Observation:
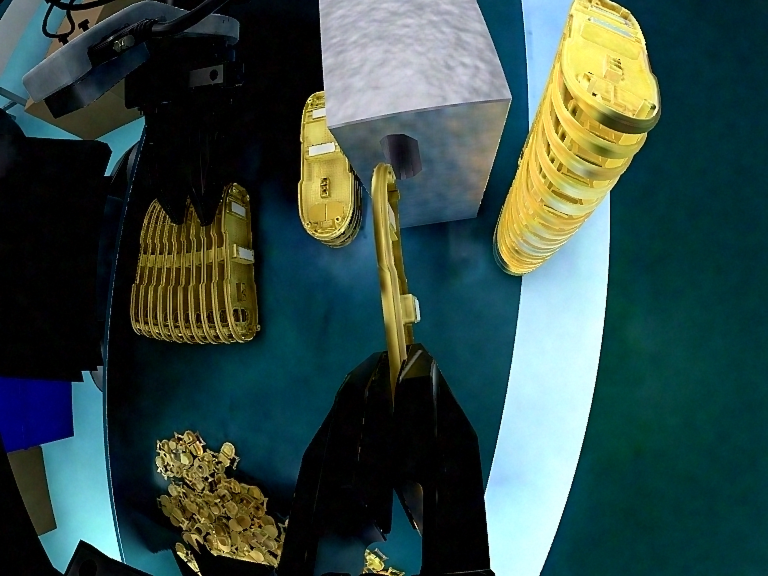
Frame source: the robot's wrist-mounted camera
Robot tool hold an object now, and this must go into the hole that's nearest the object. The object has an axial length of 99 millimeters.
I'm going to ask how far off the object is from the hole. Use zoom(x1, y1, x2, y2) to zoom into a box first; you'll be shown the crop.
zoom(240, 90, 530, 380)
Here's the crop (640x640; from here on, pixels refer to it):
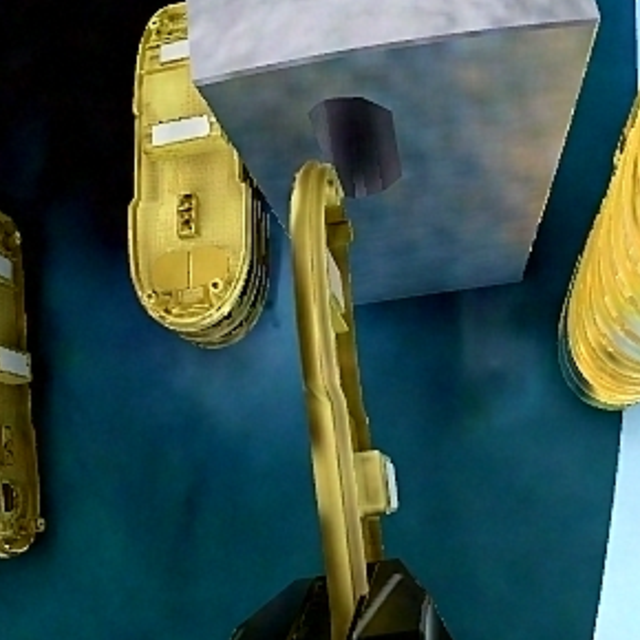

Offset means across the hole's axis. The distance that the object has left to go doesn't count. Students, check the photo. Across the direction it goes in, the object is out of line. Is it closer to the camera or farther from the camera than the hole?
Closer

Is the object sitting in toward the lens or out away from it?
in

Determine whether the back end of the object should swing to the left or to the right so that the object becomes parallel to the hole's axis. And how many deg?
0 degrees

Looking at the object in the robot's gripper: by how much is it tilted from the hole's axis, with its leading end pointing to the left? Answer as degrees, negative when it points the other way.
0

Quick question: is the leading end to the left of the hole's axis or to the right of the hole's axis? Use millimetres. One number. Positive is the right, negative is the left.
-6.7

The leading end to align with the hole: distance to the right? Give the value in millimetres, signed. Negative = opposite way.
6.7

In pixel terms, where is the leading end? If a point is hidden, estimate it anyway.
[318, 174]

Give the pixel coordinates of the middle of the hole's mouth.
[360, 152]

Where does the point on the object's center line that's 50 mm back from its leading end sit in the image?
[360, 512]

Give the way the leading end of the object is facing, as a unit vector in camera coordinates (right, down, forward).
[-0.11, -0.99, 0.09]

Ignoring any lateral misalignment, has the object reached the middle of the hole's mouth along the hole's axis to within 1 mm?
no

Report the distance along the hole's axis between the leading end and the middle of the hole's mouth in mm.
3.6 mm

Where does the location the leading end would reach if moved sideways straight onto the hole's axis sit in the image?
[364, 173]

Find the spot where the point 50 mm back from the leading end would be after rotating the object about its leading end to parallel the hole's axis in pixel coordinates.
[363, 512]

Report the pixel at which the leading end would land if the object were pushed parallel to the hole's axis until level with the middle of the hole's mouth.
[315, 152]
